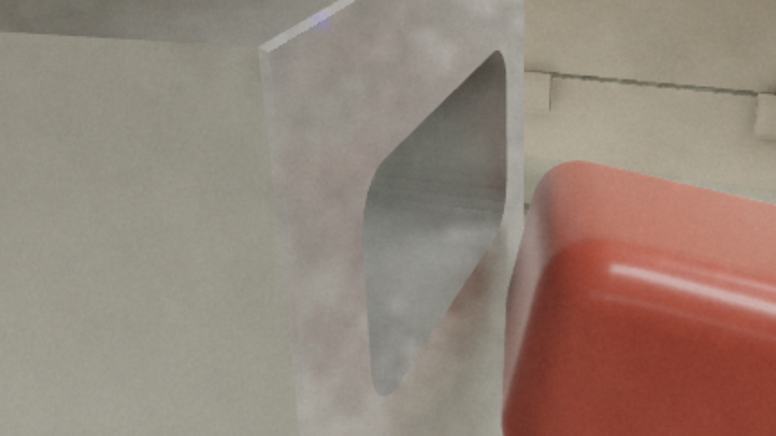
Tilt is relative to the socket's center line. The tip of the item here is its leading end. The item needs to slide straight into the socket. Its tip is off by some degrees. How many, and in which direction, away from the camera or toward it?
17 degrees, toward the camera.

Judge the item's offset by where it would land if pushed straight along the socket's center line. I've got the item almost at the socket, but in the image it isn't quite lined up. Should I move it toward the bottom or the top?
top

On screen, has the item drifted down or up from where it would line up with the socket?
Down

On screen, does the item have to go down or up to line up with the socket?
Up

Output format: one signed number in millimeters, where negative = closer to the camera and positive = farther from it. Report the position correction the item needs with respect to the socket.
-3.8

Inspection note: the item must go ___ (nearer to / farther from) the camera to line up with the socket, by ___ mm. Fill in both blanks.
Nearer to, 3.8 mm

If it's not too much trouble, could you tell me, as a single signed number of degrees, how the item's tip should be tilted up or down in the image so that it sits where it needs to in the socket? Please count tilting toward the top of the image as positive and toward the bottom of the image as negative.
-6°
